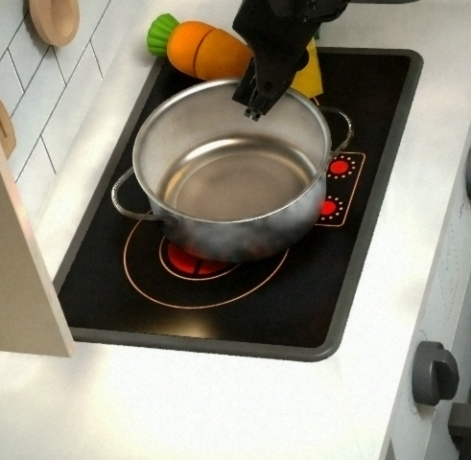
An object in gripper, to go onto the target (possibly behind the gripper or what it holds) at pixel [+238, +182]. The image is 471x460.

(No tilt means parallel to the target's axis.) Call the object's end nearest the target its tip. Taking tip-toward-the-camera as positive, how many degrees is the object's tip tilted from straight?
-6 degrees
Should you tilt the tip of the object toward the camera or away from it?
toward
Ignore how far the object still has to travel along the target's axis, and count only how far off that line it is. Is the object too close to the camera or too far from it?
Too close
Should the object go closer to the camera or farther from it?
Farther
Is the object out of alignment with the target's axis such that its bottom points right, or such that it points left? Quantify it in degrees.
4 degrees left
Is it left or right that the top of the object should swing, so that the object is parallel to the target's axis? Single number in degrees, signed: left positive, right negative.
4
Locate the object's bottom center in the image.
[240, 202]
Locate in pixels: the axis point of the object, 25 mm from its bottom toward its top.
[236, 176]
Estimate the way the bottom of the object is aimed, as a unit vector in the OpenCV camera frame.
[0.10, 0.64, 0.76]
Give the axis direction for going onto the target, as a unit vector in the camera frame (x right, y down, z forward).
[0.19, 0.69, 0.70]
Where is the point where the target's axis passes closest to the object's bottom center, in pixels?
[234, 171]
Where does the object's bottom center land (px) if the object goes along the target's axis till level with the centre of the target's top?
[243, 214]
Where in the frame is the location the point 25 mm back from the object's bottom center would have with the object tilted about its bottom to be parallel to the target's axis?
[232, 174]
